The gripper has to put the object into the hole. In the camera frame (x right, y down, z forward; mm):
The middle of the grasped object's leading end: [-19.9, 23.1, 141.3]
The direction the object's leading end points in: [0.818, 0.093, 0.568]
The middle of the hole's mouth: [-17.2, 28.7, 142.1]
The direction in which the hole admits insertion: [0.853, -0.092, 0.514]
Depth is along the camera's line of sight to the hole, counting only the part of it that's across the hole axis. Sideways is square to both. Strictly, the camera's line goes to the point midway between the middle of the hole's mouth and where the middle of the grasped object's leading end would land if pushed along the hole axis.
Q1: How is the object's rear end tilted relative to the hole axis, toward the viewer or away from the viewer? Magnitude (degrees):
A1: Toward, 6°

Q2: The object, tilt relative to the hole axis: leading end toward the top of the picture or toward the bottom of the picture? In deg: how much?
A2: Down, 9°

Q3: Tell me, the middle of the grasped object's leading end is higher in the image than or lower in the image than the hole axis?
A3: Higher
